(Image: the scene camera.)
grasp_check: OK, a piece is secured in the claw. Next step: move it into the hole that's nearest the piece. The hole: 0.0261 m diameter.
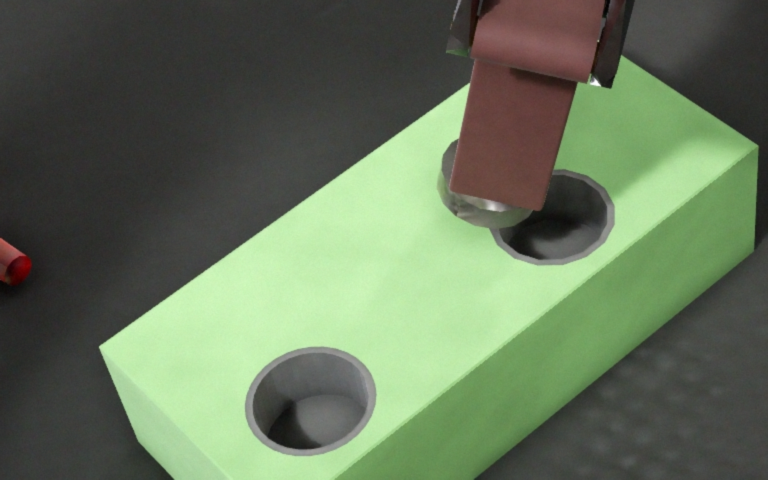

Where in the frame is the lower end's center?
(487, 188)

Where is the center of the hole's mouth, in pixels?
(551, 216)

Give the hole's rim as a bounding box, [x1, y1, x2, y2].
[495, 174, 607, 259]

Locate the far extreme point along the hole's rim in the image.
(546, 174)

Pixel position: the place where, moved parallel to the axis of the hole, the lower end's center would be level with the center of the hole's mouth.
(491, 218)

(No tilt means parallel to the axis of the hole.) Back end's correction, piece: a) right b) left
b

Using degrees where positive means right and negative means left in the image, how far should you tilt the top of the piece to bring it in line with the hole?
-16°

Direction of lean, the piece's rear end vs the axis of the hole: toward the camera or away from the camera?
toward

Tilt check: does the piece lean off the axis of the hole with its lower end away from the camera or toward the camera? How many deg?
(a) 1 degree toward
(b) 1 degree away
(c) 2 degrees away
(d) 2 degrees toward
c

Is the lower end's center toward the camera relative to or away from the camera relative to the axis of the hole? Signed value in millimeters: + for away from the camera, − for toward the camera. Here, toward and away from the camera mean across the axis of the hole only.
+1.4

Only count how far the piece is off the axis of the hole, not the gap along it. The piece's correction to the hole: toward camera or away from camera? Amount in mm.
Toward camera, 1.4 mm.
